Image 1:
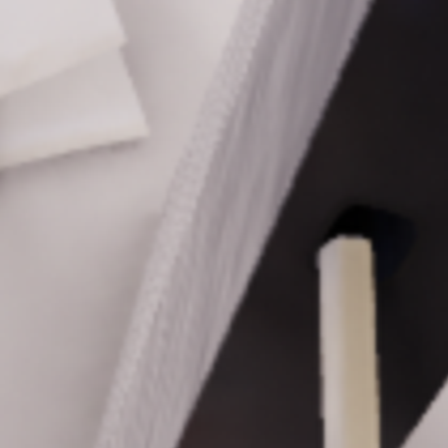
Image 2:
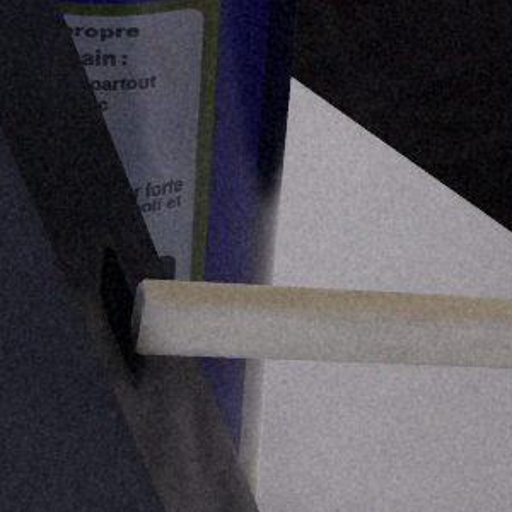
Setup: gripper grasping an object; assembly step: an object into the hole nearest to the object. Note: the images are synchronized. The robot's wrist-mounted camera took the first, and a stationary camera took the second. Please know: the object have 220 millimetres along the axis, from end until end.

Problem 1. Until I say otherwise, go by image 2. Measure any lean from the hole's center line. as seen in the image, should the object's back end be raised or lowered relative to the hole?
it should be raised.
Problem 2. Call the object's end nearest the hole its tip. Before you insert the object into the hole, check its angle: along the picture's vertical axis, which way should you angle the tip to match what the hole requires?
Down
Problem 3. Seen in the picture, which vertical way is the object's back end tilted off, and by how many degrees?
Down, 13°
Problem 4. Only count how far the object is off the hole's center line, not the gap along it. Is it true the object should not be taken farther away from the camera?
No
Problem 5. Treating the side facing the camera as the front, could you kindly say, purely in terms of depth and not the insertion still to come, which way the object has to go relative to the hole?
Toward the back
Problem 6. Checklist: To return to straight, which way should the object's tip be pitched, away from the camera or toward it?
The tip should be pitched 26° away from the camera.
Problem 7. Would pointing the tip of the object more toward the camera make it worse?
Yes
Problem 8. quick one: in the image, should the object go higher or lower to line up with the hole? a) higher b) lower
a
